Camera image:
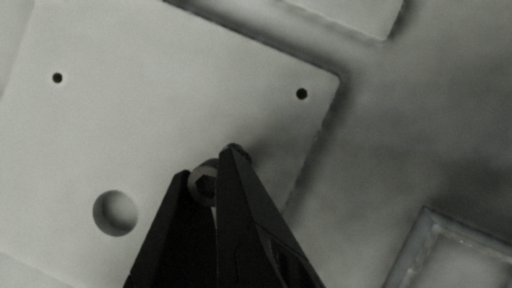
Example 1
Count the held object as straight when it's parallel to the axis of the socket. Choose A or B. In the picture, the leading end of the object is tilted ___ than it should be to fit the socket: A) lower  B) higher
B
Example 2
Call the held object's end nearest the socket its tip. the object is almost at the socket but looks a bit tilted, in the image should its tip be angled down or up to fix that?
its tip should be angled down.
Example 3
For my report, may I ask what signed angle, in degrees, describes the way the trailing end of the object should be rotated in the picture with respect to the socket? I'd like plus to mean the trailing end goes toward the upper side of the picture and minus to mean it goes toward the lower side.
+7.4°
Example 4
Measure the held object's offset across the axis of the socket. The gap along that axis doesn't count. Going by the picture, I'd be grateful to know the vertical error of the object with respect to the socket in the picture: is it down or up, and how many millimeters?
Down, 1.0 mm
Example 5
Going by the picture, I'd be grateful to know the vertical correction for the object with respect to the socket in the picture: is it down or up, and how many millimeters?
Up, 1.0 mm
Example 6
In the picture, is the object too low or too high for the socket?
It's too low in the picture.
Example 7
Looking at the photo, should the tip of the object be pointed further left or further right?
It should be pointed further left.
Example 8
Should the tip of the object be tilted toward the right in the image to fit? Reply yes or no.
no
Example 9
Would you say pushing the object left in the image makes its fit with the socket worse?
No
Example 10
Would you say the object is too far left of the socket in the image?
No
